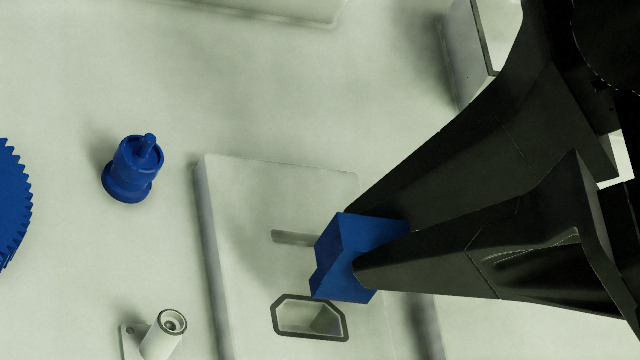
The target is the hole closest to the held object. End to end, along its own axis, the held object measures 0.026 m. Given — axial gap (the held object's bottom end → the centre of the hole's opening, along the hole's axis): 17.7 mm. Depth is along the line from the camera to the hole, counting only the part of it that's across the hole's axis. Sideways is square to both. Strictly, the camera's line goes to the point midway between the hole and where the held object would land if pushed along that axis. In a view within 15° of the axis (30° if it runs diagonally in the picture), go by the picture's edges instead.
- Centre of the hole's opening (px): [308, 317]
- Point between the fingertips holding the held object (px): [355, 255]
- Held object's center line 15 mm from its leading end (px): [359, 258]
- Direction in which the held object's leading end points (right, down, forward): [-0.39, 0.58, 0.72]
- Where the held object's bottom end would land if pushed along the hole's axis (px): [312, 324]
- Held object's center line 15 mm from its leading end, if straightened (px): [359, 257]
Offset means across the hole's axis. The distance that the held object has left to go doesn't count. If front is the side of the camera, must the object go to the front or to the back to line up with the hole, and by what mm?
To the back, 1.4 mm.
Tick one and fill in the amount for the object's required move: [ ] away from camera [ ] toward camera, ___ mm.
Away from camera, 1.4 mm
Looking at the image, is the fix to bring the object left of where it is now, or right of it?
The fix is to bring it left.
